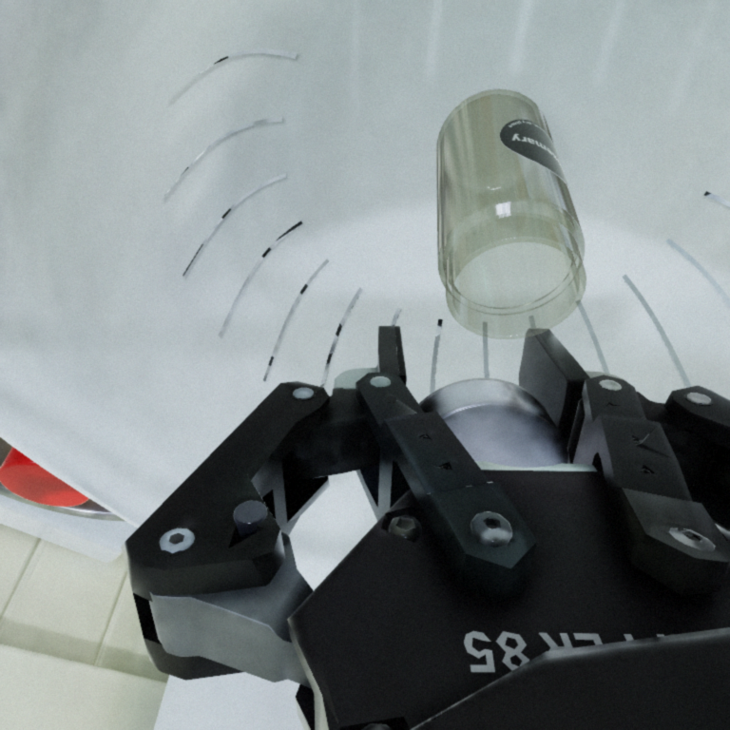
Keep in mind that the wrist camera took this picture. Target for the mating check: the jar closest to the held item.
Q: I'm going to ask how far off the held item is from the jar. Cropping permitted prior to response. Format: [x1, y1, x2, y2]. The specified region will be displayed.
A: [280, 170, 730, 620]
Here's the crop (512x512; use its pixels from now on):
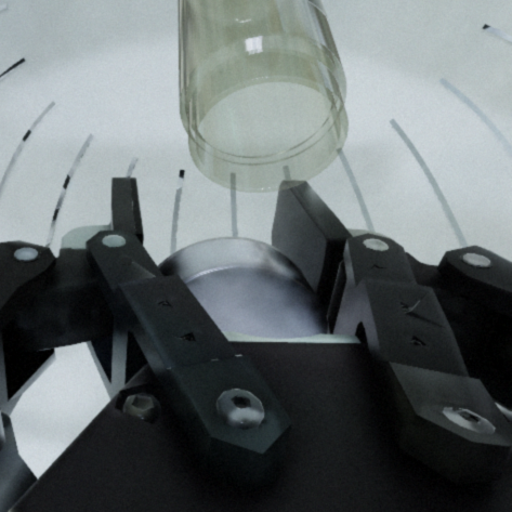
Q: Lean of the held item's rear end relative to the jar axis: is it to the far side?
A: No
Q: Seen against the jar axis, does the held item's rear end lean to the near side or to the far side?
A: Near side
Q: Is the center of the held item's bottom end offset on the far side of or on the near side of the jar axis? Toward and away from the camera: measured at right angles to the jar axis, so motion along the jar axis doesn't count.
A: Far side
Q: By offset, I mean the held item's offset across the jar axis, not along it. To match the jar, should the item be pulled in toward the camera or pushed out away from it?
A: Pulled in
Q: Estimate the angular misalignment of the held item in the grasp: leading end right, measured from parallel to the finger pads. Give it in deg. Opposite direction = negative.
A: -0.6
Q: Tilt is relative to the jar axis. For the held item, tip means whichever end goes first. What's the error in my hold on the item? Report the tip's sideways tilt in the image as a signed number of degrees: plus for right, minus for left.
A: -11.3°
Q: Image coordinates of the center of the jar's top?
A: x=266, y=140
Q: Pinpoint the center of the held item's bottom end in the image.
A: x=221, y=315
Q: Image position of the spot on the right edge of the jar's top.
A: x=349, y=130
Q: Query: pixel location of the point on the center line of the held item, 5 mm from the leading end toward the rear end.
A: x=225, y=326
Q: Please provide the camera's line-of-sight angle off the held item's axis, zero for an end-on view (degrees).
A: 35.4
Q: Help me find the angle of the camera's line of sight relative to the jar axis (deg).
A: 42.5
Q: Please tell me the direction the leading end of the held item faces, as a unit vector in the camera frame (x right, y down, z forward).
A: [-0.01, -0.41, 0.91]
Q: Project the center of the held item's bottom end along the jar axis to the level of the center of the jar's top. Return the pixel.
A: x=215, y=215
